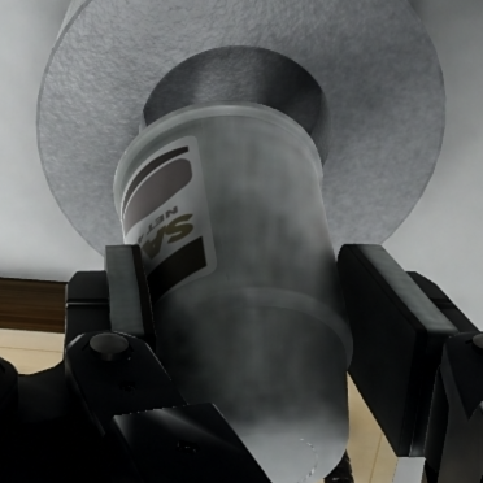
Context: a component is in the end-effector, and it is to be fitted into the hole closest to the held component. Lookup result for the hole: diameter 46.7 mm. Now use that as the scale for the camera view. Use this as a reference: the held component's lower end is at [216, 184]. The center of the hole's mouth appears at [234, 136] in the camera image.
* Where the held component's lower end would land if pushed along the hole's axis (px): [213, 132]

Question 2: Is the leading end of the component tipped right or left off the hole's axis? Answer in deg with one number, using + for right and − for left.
-4.3
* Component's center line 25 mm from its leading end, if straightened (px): [219, 244]

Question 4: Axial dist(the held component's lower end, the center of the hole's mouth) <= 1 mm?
No
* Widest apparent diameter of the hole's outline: 194 px
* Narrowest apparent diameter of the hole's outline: 172 px

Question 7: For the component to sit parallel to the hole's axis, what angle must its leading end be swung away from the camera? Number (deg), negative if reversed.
12.1
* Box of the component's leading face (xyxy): [113, 98, 320, 257]

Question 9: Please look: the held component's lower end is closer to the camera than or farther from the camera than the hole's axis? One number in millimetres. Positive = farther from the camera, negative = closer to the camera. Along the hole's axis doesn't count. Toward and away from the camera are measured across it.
-2

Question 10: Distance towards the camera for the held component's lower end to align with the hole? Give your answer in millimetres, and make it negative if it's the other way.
-2
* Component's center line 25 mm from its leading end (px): [230, 264]
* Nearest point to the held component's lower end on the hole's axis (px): [239, 188]
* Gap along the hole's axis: 27 mm
